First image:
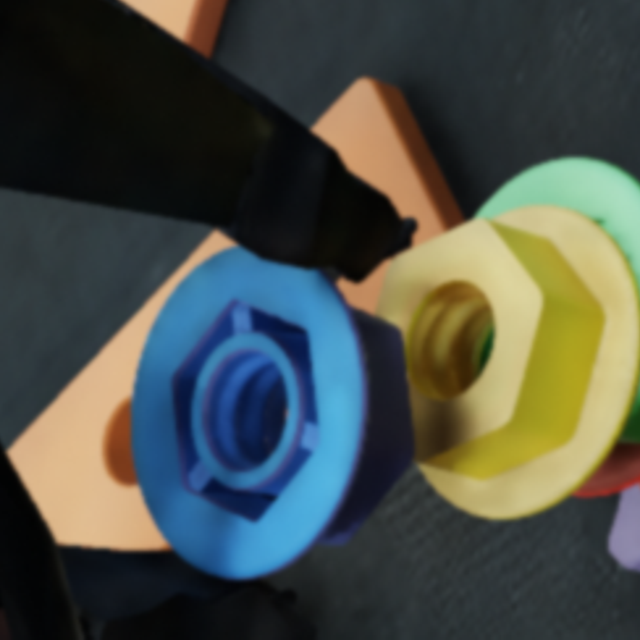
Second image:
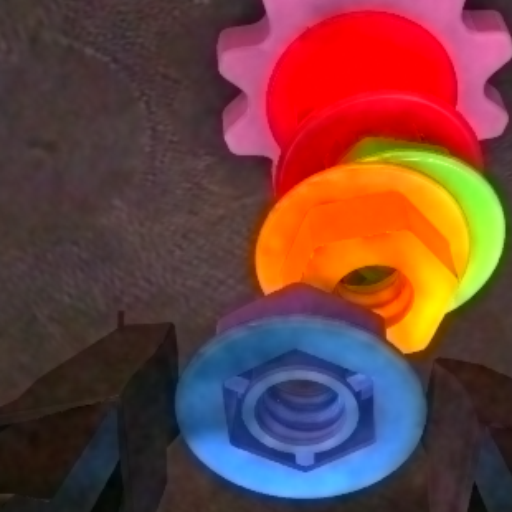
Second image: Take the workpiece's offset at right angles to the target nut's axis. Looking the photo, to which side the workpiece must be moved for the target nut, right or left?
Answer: Right
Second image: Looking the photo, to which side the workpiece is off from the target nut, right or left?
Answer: Left
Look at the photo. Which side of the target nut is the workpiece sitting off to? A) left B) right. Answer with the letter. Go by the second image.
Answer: A
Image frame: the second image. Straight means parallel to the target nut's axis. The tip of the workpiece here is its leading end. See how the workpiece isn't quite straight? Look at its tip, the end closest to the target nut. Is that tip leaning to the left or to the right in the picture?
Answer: Right
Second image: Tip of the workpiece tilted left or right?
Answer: Right
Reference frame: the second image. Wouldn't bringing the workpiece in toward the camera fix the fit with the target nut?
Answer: No
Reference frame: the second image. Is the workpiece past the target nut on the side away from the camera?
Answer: No
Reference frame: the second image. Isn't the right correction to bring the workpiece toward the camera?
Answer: No
